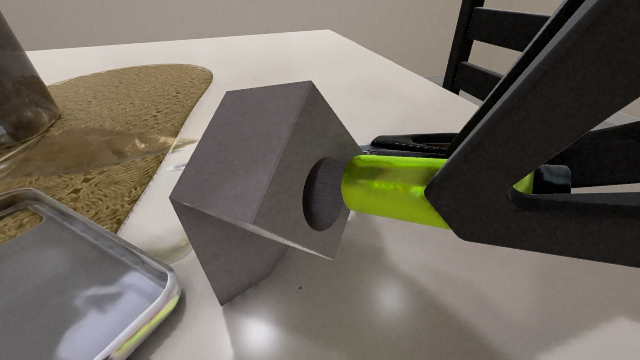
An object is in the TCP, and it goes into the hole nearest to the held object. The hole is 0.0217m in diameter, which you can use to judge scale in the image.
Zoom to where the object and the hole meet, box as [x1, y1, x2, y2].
[280, 120, 450, 290]
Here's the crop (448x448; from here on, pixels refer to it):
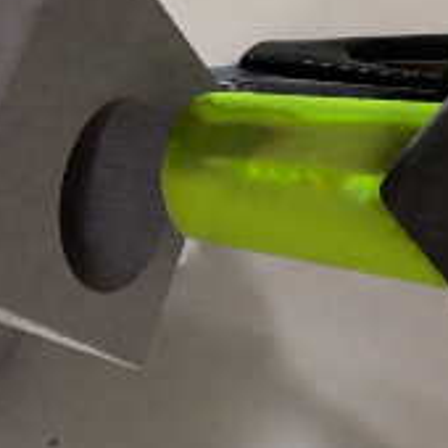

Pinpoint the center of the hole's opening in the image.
[123, 195]

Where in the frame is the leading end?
[195, 165]

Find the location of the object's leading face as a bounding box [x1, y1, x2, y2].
[156, 92, 228, 237]

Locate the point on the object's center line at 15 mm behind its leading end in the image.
[321, 180]

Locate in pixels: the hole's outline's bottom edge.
[107, 294]

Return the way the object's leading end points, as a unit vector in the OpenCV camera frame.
[-0.80, -0.10, 0.59]

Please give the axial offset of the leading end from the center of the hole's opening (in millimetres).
3

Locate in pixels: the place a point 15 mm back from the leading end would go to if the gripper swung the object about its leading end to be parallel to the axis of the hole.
[321, 182]

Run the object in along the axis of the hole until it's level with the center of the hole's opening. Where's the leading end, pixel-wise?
[172, 162]

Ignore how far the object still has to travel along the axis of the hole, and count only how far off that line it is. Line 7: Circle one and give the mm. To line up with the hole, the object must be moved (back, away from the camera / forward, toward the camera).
Forward, toward the camera, 9 mm

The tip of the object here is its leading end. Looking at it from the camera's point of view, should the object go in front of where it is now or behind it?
front

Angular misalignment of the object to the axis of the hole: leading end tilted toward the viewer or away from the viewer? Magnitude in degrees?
0°

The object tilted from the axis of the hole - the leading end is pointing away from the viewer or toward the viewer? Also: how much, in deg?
0°

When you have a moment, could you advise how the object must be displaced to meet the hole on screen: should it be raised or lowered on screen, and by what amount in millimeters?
Lowered, 5 mm

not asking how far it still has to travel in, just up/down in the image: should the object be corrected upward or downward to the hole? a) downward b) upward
a
